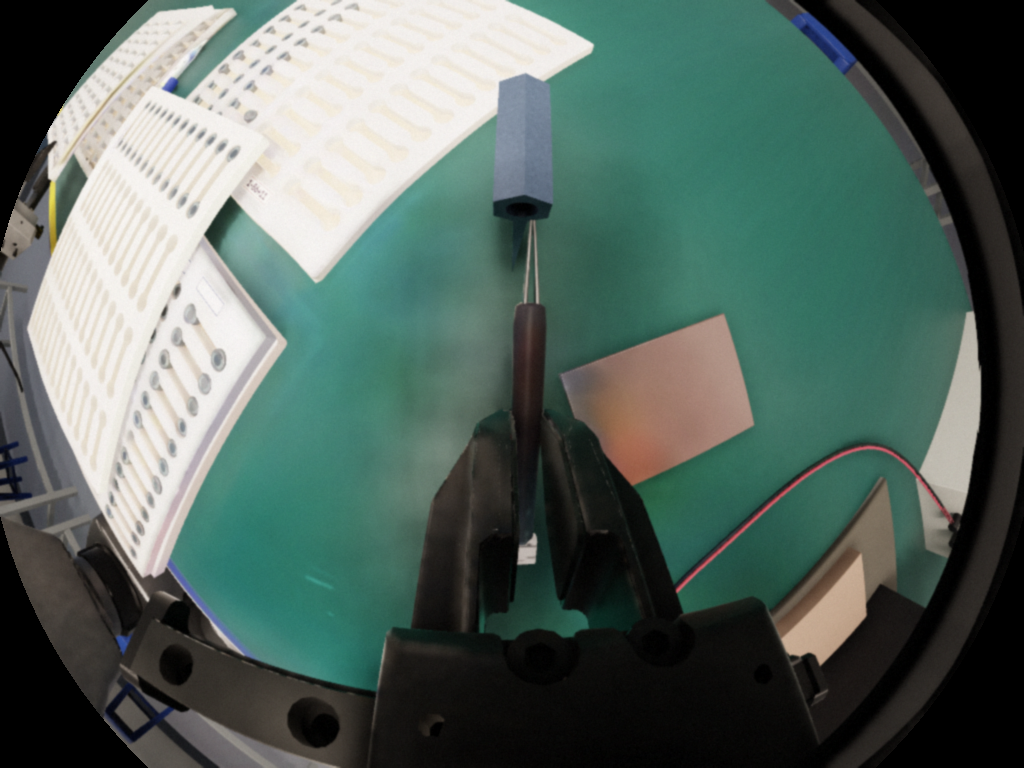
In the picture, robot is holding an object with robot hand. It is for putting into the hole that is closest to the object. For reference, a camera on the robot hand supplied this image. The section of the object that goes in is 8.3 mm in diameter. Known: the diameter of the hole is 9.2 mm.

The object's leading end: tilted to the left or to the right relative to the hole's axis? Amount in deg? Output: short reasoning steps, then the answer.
Leading end at (532,219)
50 mm back along its center line: (527,405)
If it were straight, that would be at (529,415)
The difference has a component of 2.2 px to the left
At about 3.84 px/mm, that's 2.2 / 3.84 = 0.6 mm
Its tail end leans asin(0.6 / 50) = 1° that way, so its leading end points to the right
=> Right, 1 deg
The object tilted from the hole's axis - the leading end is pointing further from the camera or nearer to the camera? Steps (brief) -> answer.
If it were straight, the object would be seen about 65° from end-on
It's seen about 79° from end-on
Its tail end leans 79 - 65 = 14° further from the camera, so its leading end points nearer to the camera
=> Nearer
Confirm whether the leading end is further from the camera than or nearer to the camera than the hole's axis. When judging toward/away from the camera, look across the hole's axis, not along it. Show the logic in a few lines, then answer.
Leading end at (532,219), hole at (521,209)
Gap along the axis ≈ 5.5 mm
Pushed straight in, it lands at (532,201)
Its miss has a component of 8.5 px nearer to the camera
Scale that way ≈ 1.62 px/mm
Offset = 8.5 / 1.62 = 5.2 mm
=> Nearer
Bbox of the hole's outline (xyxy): [505, 202, 538, 216]
